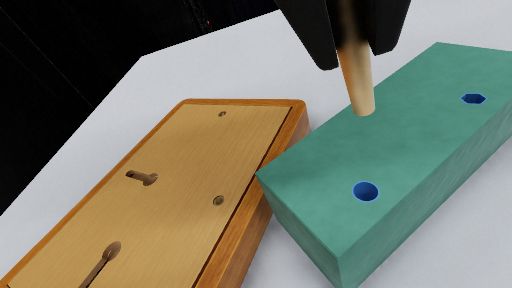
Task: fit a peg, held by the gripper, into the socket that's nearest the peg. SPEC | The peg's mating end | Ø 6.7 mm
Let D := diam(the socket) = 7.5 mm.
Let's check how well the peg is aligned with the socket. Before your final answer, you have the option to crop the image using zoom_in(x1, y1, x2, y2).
zoom_in(210, 0, 480, 270)
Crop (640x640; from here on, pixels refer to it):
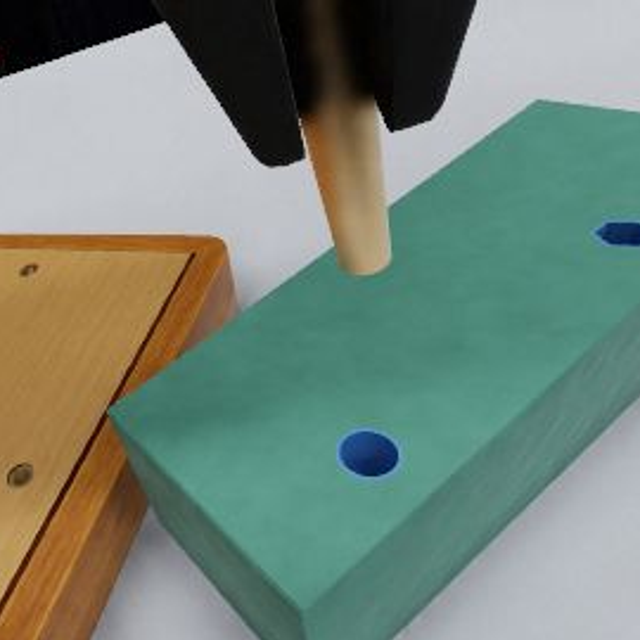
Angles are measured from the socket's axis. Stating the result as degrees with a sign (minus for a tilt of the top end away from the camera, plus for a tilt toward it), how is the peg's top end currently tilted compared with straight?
+4°
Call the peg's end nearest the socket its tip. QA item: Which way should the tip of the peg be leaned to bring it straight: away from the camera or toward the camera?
The tip should be leaned 4° toward the camera.
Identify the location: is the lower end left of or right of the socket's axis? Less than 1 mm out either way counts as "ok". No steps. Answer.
ok
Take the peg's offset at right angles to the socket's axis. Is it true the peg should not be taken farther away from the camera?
Yes
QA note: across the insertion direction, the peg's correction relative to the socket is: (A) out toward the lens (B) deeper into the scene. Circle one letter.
A
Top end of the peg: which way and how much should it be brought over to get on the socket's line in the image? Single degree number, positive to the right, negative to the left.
7°
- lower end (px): (364, 258)
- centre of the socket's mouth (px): (368, 453)
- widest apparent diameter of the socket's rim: 60 px
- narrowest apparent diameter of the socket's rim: 45 px
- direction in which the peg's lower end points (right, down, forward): [0.42, 0.65, 0.63]
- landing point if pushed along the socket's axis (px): (365, 440)
